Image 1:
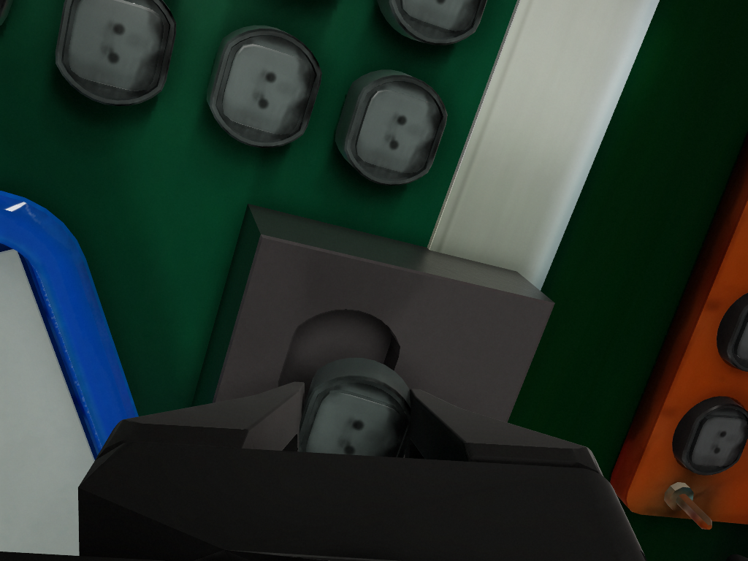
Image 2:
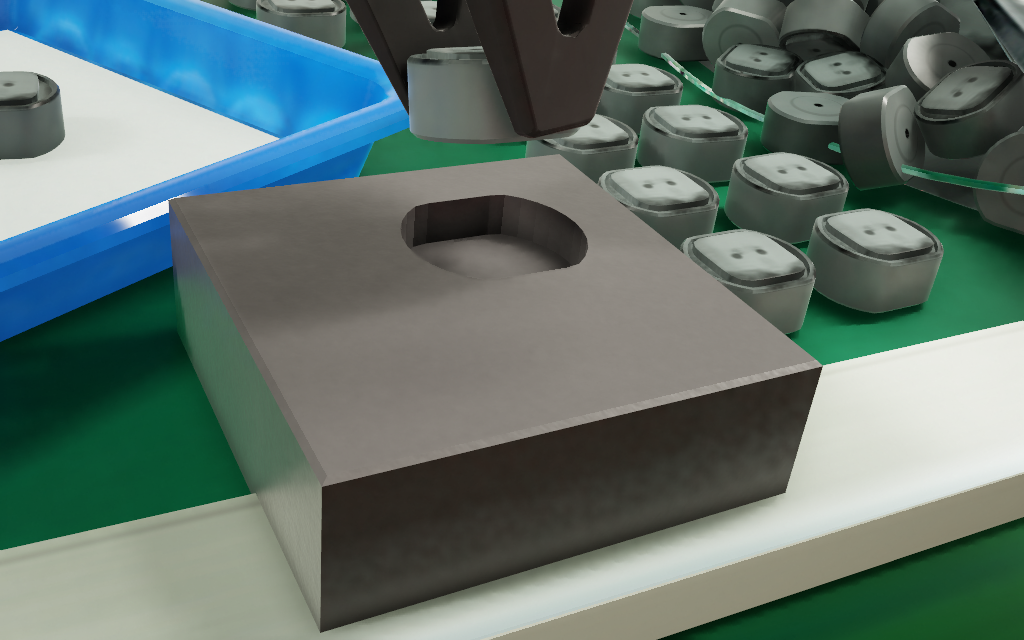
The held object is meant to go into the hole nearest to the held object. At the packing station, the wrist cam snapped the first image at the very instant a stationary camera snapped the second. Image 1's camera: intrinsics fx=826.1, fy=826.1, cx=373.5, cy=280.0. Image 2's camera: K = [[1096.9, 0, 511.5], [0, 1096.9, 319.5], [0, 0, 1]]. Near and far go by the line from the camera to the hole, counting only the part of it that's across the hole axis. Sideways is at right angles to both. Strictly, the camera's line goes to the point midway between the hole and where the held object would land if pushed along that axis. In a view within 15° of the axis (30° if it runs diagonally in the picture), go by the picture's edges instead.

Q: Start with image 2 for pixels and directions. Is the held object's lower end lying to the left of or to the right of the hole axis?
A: Left

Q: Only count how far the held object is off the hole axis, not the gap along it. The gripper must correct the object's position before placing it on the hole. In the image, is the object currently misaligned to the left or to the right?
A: To the left

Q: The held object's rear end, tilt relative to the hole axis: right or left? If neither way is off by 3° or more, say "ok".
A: Left

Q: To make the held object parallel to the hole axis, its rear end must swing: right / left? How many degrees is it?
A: Right, 6.7°

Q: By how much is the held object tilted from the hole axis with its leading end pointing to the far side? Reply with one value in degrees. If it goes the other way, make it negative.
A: -14.5

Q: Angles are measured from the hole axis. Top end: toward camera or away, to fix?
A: toward

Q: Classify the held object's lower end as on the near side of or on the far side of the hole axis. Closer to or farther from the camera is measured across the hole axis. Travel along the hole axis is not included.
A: Near side

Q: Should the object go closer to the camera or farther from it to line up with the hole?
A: Farther
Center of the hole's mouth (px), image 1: (339, 368)
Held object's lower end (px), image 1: (355, 411)
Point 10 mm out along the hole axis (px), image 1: (348, 386)
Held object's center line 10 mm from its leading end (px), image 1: (354, 430)
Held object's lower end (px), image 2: (495, 135)
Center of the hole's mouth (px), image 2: (494, 234)
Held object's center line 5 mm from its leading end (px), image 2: (494, 104)
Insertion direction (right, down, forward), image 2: [-0.10, 0.85, 0.52]
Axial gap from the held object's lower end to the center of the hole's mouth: 19 mm
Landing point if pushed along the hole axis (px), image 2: (485, 236)
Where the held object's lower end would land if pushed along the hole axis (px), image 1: (338, 375)

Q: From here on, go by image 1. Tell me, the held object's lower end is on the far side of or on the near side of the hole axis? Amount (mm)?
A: Far side, 2 mm
